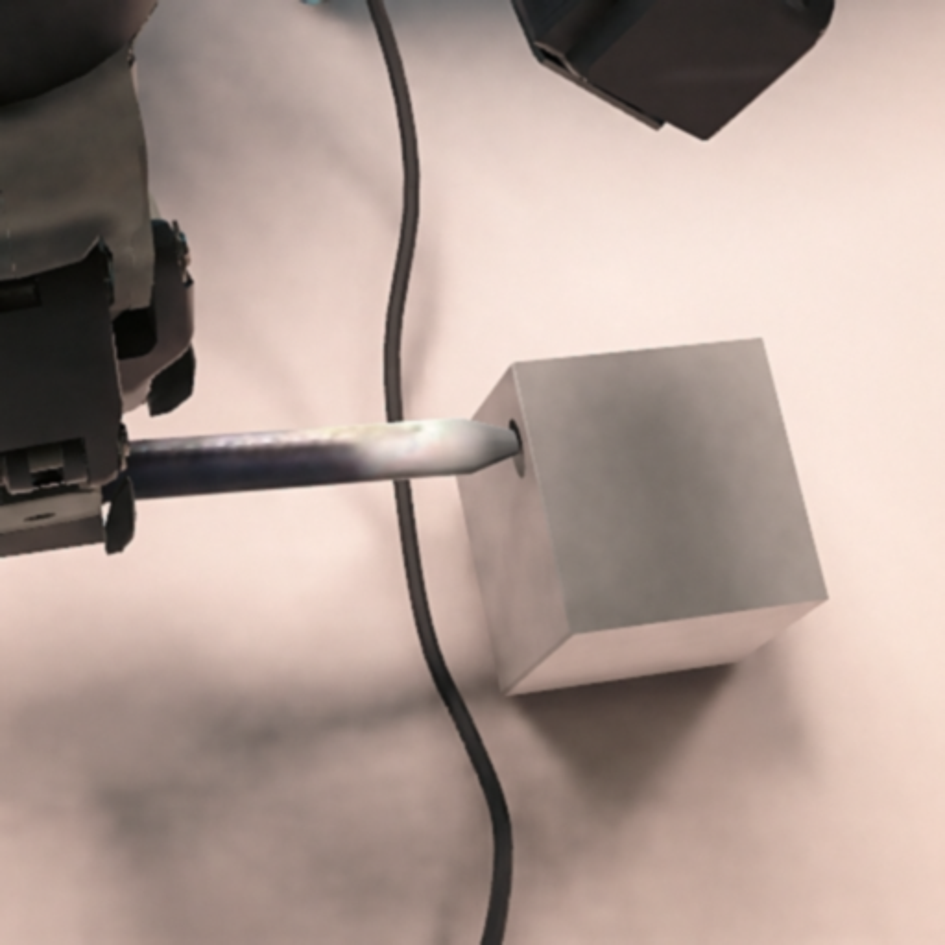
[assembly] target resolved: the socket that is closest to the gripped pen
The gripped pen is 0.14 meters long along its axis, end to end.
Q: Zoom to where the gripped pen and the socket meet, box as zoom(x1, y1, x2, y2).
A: zoom(290, 330, 540, 580)
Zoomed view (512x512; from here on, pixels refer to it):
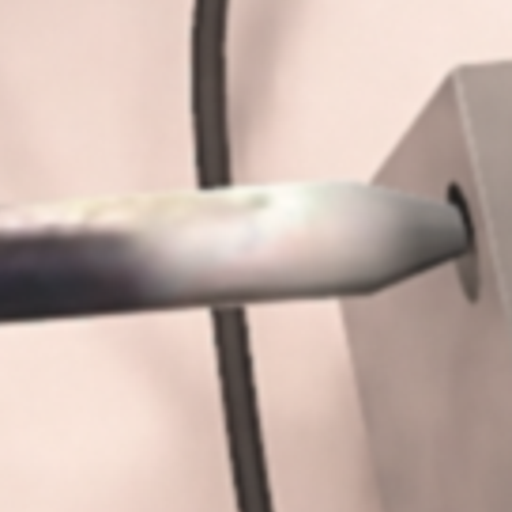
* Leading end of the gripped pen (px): (458, 230)
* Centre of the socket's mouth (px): (463, 242)
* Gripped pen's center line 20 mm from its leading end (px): (259, 245)
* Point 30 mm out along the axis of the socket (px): (155, 277)
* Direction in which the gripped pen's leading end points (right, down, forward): [0.91, -0.07, 0.42]
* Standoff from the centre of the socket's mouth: 2 mm
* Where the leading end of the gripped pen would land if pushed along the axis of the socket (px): (484, 227)
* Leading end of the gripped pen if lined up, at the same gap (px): (438, 245)
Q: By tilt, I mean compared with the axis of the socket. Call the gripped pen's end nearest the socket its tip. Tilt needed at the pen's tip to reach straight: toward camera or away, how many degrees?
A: Toward, 7°
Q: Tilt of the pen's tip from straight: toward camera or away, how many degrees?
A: Away, 7°
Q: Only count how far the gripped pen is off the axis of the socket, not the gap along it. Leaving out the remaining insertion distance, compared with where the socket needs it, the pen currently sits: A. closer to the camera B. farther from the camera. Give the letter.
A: A
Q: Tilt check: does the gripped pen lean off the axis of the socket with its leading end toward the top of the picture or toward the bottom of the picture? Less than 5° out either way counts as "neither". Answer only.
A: neither
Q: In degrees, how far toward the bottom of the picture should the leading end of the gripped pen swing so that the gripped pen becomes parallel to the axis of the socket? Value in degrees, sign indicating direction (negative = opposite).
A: -2
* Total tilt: 7°
